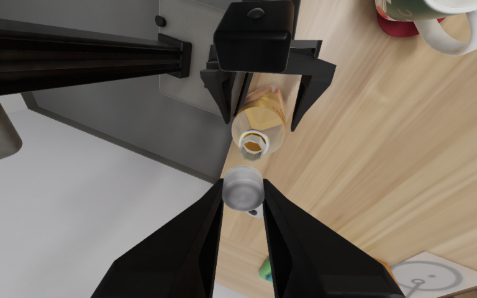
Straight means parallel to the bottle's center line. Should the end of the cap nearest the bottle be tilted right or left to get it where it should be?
right

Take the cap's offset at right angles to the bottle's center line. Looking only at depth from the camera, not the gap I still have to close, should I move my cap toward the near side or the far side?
Toward the near side.

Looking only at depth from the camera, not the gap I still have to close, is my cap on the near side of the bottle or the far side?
It's on the far side.

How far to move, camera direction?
4.7 mm toward the camera.

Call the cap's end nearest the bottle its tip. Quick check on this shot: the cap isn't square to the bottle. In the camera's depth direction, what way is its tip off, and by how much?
Away from the camera, 5.9°
